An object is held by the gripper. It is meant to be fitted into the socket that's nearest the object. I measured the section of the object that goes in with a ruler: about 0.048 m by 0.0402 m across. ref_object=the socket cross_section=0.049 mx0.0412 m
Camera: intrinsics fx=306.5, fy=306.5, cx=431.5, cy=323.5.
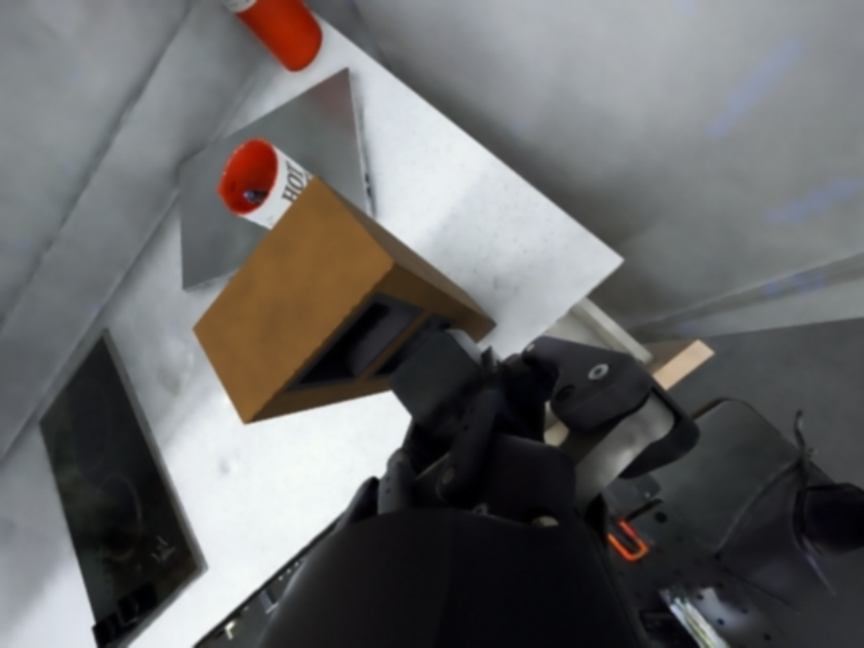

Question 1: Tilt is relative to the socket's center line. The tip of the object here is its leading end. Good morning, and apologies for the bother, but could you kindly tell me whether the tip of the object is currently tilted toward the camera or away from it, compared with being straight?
Toward
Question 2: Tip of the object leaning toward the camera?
Yes
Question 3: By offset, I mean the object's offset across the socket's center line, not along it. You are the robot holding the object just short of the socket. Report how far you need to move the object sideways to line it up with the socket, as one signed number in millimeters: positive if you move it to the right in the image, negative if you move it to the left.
-4 mm
